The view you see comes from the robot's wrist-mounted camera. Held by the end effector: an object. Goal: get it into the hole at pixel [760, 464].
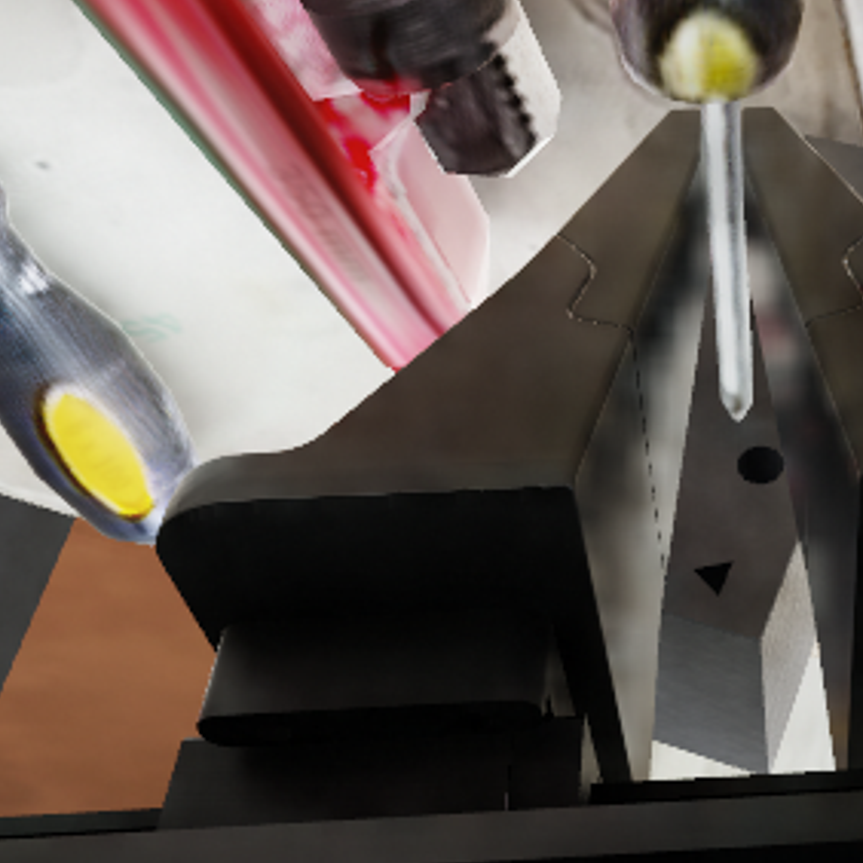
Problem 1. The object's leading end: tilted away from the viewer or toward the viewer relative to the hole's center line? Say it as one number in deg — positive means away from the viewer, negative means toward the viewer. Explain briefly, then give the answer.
Leading end at [738, 416]
50 mm back along its center line: [730, 155]
If it were straight, that would be at [720, 152]
The difference has a component of 3.6 px toward the viewer
At about 5.72 px/mm, that's 3.6 / 5.72 = 0.6 mm
Its rear end leans asin(0.6 / 50) = 1° that way, so its leading end points away from the viewer
So: 1
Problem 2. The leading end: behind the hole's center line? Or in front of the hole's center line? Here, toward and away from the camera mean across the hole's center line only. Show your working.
Leading end at [738, 416], hole at [760, 464]
Gap along the axis ≈ 0.1 mm
Pushed straight in, it lands at [738, 416]
Its miss has a component of 49.8 px away from the viewer
Scale that way ≈ 5.9 px/mm
Offset = 49.8 / 5.9 = 8.4 mm
So: behind
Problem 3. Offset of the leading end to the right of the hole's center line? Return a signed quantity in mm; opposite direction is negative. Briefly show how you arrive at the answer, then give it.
Leading end at [738, 416], hole at [760, 464]
Gap along the axis ≈ 0.1 mm
Pushed straight in, it lands at [738, 416]
Its miss has a component of 19.6 px to the left
Scale that way ≈ 7.18 px/mm
Offset = 19.6 / 7.18 = 2.7 mm
So: -2.7
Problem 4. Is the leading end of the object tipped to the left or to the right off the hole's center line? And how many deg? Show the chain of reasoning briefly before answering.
Leading end at [738, 416]
50 mm back along its center line: [730, 155]
If it were straight, that would be at [720, 152]
The difference has a component of 10.1 px to the right
At about 8.63 px/mm, that's 10.1 / 8.63 = 1.2 mm
Its rear end leans asin(1.2 / 50) = 1° that way, so its leading end points to the left
So: left, 1°
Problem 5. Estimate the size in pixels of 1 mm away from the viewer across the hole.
6.1
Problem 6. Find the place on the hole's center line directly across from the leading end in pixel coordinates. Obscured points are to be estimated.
[760, 464]
